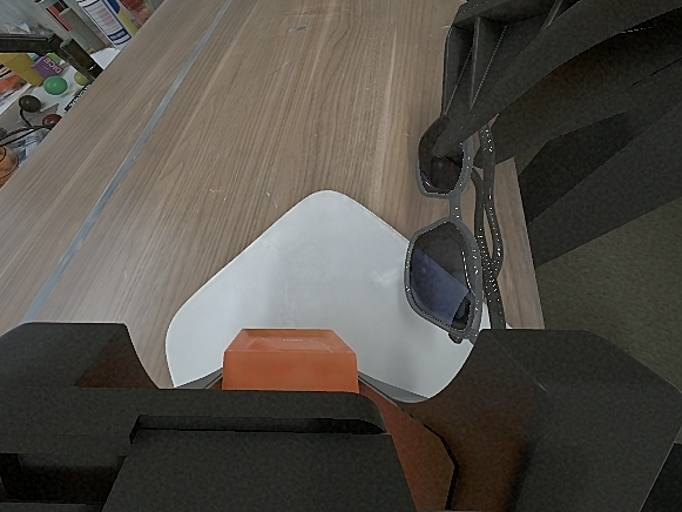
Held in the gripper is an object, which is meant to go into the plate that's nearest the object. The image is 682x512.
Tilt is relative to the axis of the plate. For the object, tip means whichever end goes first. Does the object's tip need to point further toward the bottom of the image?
Yes
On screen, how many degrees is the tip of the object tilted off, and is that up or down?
12°, up
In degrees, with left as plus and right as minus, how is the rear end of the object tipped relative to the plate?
-16°
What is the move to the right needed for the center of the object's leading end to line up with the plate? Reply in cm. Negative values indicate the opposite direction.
1.48
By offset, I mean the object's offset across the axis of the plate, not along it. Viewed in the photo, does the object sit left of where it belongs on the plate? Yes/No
Yes
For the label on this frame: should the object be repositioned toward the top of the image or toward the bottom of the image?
Top
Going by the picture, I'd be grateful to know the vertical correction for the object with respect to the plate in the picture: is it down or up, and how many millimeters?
Up, 13.1 mm
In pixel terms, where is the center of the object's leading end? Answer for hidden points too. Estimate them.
[287, 383]
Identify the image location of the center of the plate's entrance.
[323, 354]
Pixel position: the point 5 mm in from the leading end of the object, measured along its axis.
[287, 387]
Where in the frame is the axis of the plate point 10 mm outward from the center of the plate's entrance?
[321, 354]
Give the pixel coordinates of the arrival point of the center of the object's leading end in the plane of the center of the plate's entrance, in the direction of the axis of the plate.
[304, 376]
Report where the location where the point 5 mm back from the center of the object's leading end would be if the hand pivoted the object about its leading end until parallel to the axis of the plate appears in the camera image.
[284, 384]
